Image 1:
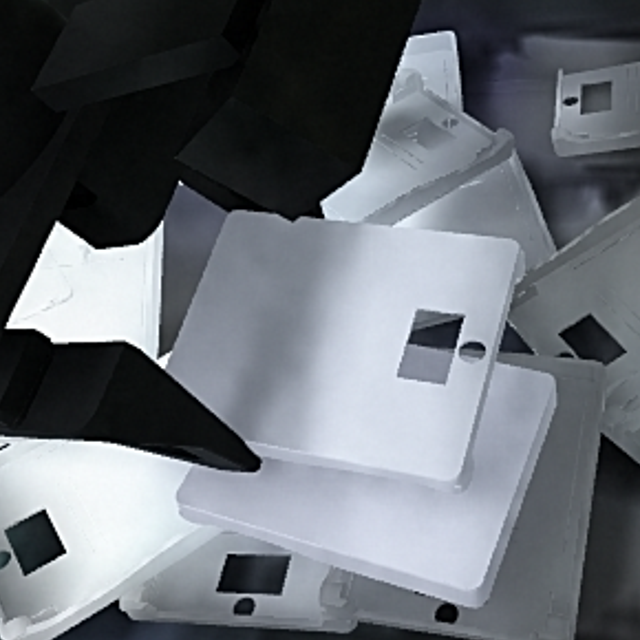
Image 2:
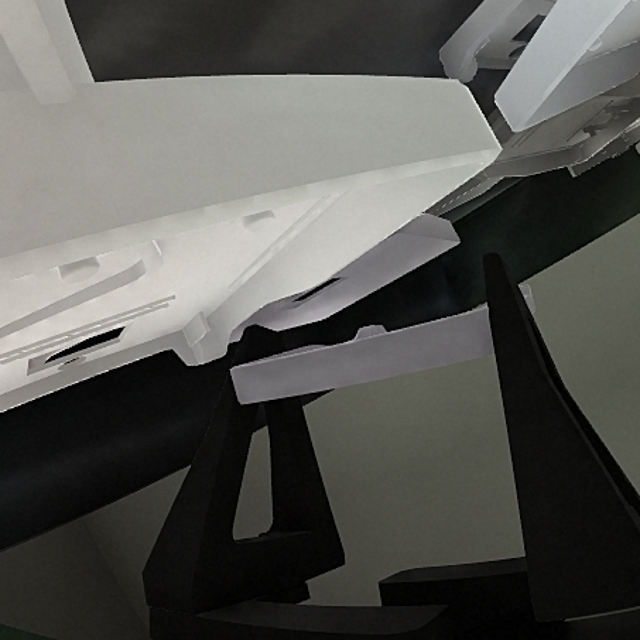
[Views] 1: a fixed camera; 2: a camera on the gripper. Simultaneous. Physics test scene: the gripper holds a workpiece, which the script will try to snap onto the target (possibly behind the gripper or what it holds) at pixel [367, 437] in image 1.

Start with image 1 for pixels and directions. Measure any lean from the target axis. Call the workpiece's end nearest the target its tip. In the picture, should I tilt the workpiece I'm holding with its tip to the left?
Yes
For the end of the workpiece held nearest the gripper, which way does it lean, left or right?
left
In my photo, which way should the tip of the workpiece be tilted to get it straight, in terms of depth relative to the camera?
Toward the camera
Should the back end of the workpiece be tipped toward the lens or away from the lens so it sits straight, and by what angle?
Away from the lens, 10°
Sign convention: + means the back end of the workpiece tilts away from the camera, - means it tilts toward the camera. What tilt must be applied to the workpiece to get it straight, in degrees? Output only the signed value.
+10
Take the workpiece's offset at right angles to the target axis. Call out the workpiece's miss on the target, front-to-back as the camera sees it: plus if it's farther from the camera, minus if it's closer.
+18 mm
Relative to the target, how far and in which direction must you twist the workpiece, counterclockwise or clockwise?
Twist it 3° clockwise.
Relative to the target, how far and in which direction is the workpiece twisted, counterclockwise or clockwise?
It's twisted 3° counterclockwise.
